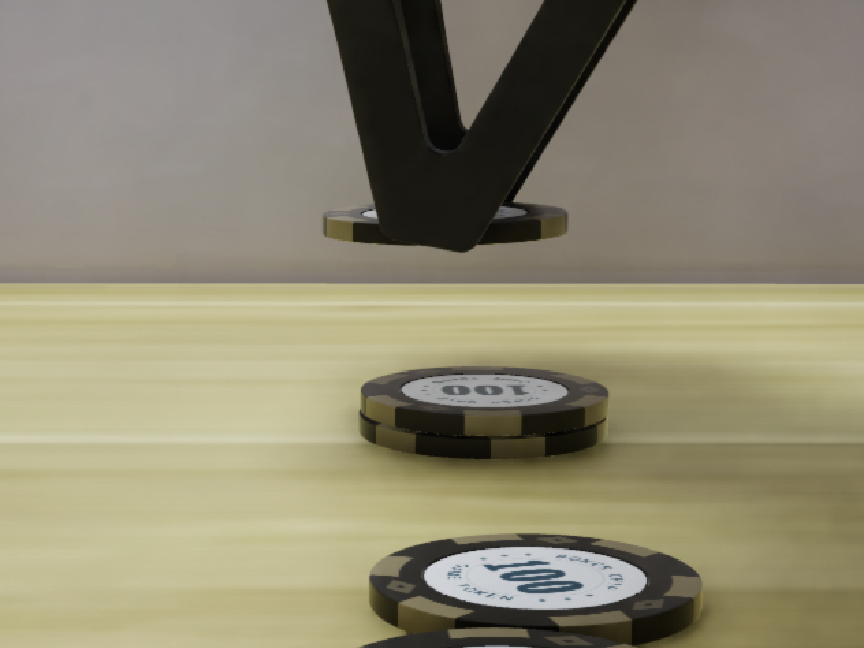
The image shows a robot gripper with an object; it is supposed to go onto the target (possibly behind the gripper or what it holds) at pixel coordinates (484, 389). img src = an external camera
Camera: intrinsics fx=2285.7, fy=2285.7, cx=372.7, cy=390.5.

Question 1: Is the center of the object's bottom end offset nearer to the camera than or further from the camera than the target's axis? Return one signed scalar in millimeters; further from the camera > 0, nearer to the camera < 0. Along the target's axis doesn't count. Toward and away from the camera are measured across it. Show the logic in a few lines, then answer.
Lower end at (445, 232), target at (484, 389)
Gap along the axis ≈ 24.3 mm
Pushed straight on, it lands at (443, 378)
Its miss has a component of 10.6 px further from the camera
Scale that way ≈ 1.2 px/mm
Offset = 10.6 / 1.2 = 8.8 mm
Answer: 8.8
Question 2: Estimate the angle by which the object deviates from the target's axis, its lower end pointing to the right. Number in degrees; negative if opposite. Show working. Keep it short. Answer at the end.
Lower end at (445, 232)
10 mm back along its center line: (444, 171)
If it were straight, that would be at (445, 171)
The difference has a component of 1.2 px to the left
At about 6.15 px/mm, that's 1.2 / 6.15 = 0.2 mm
Its tail end leans asin(0.2 / 10) = 1° that way, so its lower end points to the right
Answer: 1
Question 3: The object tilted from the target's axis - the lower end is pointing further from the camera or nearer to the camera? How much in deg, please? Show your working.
If it were straight, the object would be seen about 82° from end-on
It's seen about 84° from end-on
Its tail end leans 84 - 82 = 2° further from the camera, so its lower end points nearer to the camera
Answer: 2° nearer
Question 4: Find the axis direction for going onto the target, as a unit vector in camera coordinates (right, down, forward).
[0.00, 0.98, 0.20]
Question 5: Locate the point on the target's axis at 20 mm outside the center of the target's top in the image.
(486, 266)
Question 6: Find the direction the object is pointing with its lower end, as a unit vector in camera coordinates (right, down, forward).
[0.01, 0.98, 0.17]
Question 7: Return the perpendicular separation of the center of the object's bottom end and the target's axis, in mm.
11.1
